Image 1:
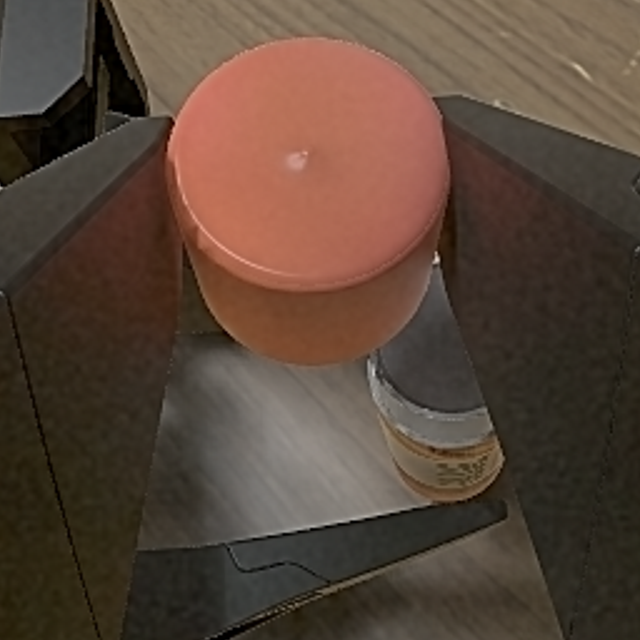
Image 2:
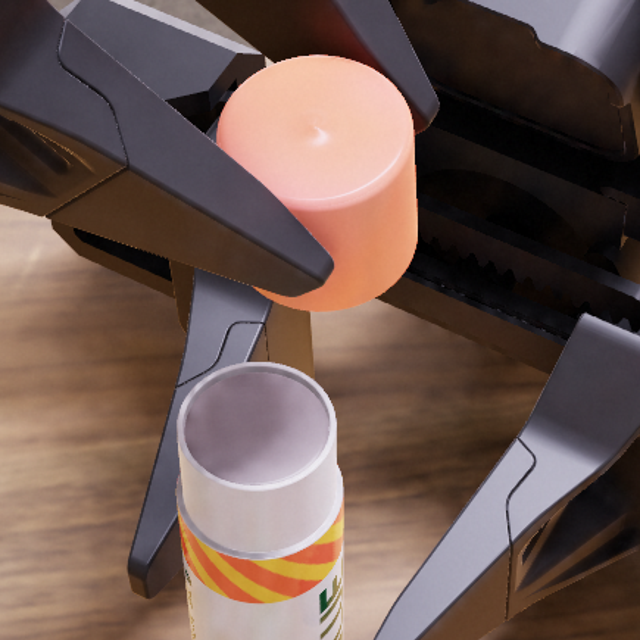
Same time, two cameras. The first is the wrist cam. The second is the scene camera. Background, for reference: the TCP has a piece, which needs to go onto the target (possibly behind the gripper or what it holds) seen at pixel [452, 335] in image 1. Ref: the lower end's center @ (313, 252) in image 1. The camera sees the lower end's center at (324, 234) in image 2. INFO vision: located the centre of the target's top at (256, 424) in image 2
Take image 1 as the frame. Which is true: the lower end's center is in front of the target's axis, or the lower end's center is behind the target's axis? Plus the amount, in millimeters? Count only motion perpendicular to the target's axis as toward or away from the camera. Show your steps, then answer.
Image 1: lower end at (313, 252), target at (452, 335)
Image 2: lower end at (324, 234), target at (256, 424)
Let g be the gap along the axis, d the offset away from image 1's camera, and s the offset to the right in image 1
s ≈ -15.6 mm
In image 1 it looks 9.3 mm out along the axis: 0.28 g + 0.94 d + 0.19 s = 9.3
In image 2 it looks 27.2 mm out along the axis: 0.59 g - 0.4 d - 0.7 s = 27.2
Solving: g = 30.3 mm, d = 4.0 mm
Final answer: 4.0 mm behind
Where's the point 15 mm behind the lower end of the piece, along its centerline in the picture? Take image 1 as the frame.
(310, 196)
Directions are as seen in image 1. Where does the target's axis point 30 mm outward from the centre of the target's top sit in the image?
(454, 262)
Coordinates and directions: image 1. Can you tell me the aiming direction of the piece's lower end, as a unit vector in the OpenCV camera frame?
[0.08, 0.49, 0.87]
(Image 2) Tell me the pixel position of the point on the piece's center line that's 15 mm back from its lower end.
(318, 171)
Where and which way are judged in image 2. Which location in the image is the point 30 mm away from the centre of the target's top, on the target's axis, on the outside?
(249, 300)
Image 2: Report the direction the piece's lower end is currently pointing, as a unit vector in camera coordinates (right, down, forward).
[0.03, 0.51, 0.86]
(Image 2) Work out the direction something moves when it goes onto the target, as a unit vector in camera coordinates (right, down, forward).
[-0.01, 0.59, 0.81]
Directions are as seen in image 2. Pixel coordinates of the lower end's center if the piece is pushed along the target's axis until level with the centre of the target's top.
(325, 361)
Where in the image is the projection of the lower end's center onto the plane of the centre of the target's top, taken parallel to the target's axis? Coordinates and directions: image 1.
(340, 327)
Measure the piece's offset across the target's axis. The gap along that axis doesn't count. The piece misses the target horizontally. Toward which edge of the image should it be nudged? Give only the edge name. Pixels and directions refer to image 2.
left
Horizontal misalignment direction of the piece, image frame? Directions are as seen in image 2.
right
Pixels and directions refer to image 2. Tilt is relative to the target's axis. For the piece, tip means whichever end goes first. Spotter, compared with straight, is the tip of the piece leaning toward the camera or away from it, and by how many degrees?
Away from the camera, 6°
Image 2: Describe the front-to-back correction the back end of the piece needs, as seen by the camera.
Leaning away from the camera
